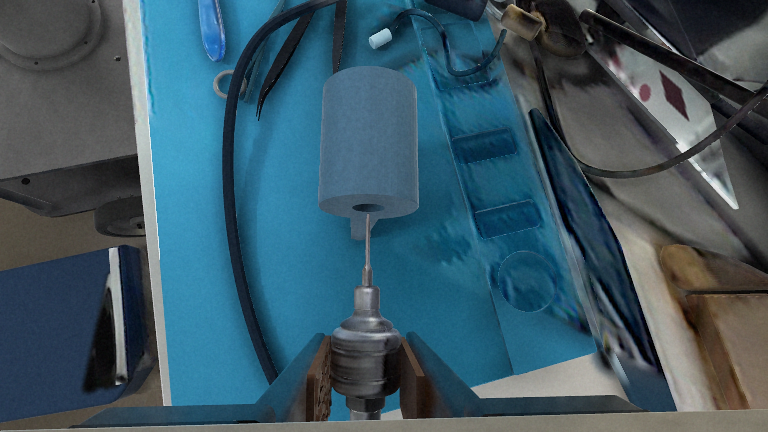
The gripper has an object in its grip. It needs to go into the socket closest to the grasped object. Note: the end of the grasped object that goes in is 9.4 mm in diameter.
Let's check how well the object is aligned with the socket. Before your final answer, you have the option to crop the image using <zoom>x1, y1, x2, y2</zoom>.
<zoom>330, 180, 470, 320</zoom>
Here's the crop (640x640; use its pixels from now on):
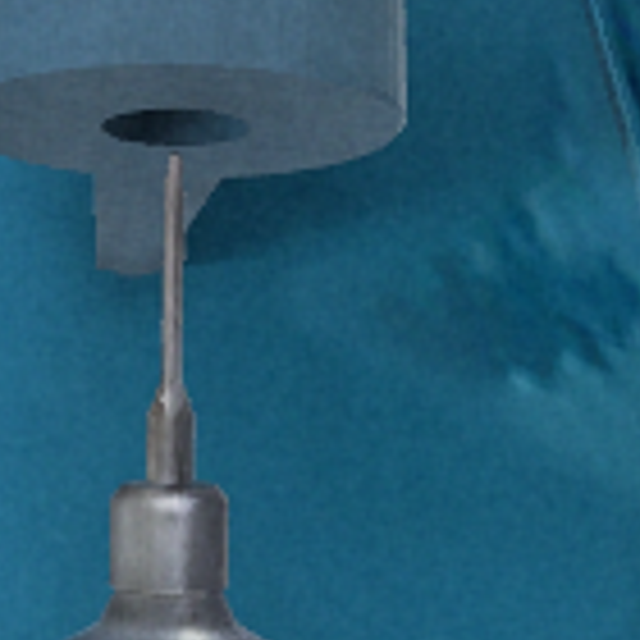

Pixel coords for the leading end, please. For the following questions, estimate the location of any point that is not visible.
[175, 152]

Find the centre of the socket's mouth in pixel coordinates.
[175, 128]

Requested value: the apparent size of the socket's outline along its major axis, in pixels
150

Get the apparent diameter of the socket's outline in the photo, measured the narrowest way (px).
37

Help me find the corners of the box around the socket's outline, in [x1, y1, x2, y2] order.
[100, 108, 250, 146]

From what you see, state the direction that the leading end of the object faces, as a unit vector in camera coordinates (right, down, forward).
[0.01, -1.00, 0.09]

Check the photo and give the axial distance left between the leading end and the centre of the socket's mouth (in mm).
2.8

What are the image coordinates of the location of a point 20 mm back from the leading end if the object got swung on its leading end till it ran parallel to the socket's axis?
[172, 402]

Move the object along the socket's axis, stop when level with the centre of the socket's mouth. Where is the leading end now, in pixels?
[176, 118]

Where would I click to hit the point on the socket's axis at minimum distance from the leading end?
[175, 161]

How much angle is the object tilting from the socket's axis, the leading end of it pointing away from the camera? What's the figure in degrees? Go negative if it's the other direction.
-8.0
